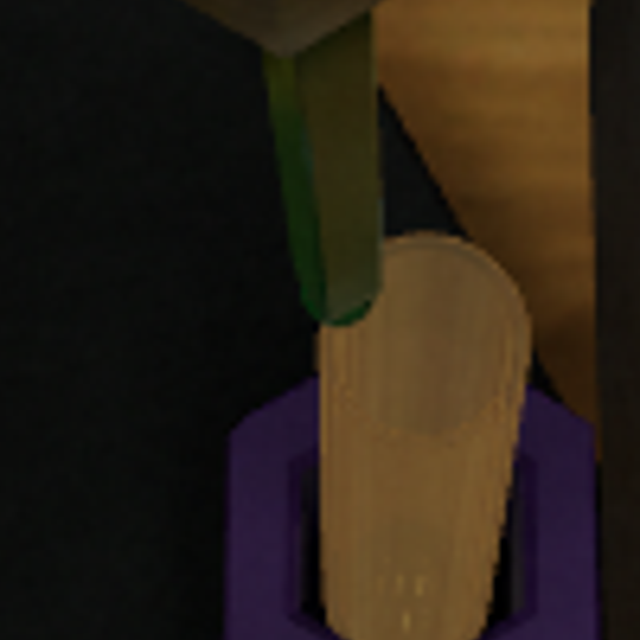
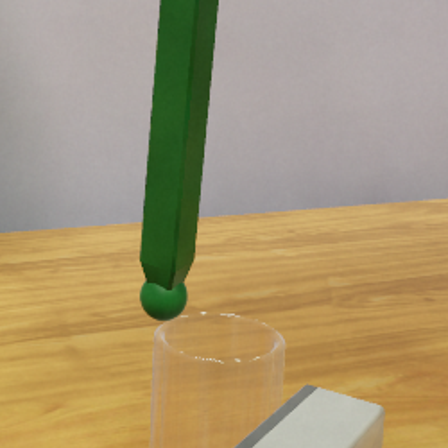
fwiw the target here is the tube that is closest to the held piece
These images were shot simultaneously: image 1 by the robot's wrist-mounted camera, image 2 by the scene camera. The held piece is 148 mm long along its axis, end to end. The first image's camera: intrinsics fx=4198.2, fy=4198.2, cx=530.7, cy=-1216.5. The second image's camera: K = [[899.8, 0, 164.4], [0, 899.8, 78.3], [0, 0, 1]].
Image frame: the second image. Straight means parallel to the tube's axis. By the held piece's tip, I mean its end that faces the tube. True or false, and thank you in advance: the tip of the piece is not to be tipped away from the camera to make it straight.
True

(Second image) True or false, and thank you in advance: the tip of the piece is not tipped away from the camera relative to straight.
False

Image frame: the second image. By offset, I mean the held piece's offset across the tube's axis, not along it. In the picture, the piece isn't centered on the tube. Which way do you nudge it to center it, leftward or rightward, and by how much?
Rightward, 6 mm

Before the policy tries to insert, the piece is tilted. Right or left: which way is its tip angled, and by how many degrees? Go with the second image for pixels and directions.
Left, 3 degrees

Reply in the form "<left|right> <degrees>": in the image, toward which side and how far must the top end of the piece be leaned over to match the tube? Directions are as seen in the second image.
left 3

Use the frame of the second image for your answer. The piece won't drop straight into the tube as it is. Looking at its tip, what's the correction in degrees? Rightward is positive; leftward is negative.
+3°
